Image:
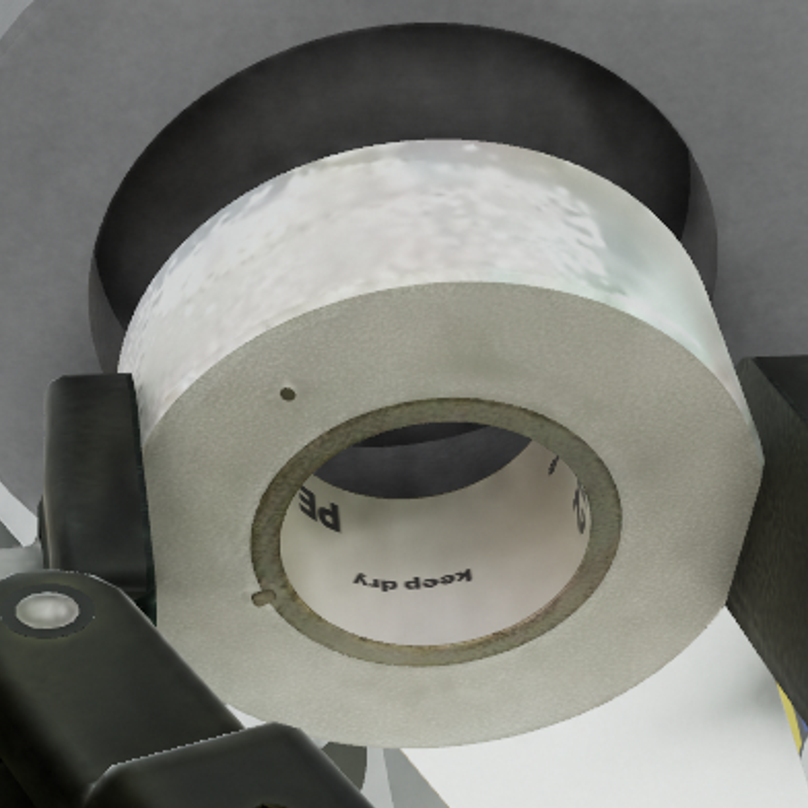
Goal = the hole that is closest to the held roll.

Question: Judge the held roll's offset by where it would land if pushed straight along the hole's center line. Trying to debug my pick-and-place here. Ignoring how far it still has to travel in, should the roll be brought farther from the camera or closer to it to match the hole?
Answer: Closer
